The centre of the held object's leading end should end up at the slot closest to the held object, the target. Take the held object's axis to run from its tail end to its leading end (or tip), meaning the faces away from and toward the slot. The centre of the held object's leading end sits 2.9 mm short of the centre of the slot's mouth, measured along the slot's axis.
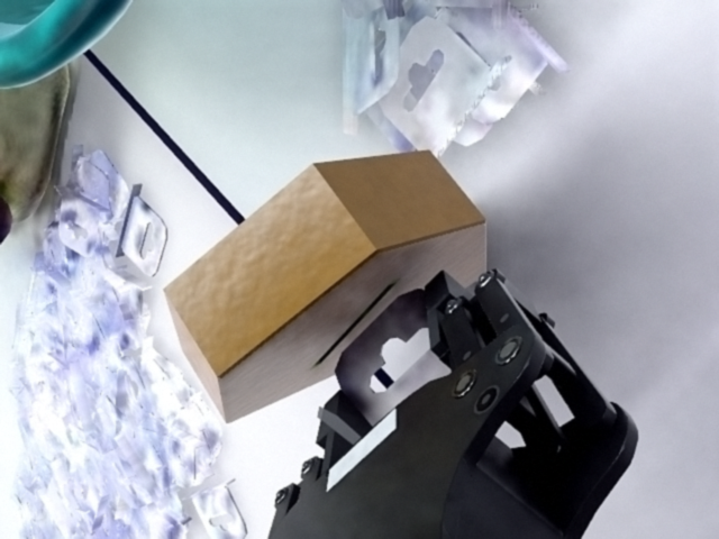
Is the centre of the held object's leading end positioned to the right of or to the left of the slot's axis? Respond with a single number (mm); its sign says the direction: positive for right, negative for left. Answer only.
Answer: 4.6
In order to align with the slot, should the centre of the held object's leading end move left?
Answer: Yes
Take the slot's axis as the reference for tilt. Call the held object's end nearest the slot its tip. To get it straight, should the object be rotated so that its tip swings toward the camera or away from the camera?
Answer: Away from the camera
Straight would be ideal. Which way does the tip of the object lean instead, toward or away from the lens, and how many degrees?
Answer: Toward the lens, 2.8°
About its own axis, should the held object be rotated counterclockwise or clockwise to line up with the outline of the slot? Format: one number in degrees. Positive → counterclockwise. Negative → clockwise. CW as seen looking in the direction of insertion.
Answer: 20.2
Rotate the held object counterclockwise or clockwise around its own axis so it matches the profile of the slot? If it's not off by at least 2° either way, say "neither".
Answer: Counterclockwise
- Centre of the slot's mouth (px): (352, 326)
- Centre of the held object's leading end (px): (370, 324)
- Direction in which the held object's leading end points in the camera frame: [-0.65, -0.72, 0.23]
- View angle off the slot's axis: 76.9°
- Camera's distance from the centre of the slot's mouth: 20.1 cm
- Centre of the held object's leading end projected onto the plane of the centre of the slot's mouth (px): (364, 316)
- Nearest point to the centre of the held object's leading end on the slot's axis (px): (357, 334)
